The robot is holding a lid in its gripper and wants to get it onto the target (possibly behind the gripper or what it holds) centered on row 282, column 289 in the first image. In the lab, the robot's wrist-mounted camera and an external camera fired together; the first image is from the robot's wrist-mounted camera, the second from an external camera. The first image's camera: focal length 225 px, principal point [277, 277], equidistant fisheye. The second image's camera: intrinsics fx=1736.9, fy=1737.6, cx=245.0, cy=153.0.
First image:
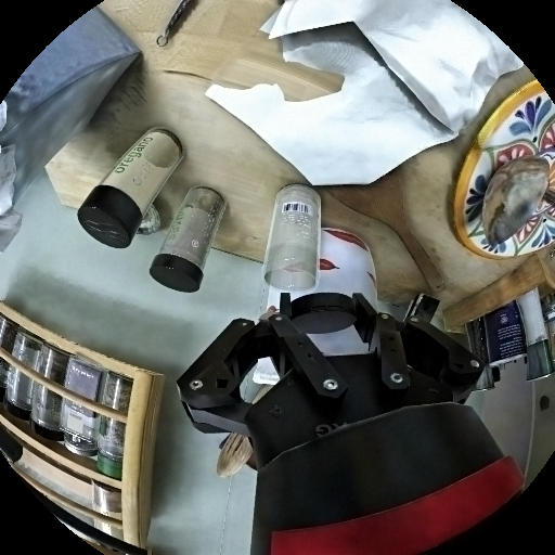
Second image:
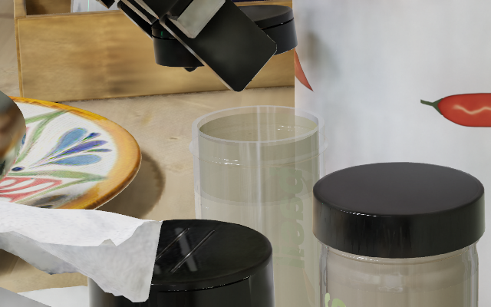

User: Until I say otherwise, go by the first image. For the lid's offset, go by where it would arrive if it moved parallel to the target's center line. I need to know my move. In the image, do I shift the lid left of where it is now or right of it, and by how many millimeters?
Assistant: Left of it, 25.7 mm
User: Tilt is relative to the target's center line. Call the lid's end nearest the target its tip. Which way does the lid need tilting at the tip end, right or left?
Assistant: Right
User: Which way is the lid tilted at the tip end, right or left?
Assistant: Left
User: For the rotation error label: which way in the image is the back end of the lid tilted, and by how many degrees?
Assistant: Right, 7°
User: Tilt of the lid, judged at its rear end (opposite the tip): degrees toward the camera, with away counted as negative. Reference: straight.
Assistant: 3°
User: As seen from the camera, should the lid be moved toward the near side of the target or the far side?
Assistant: far
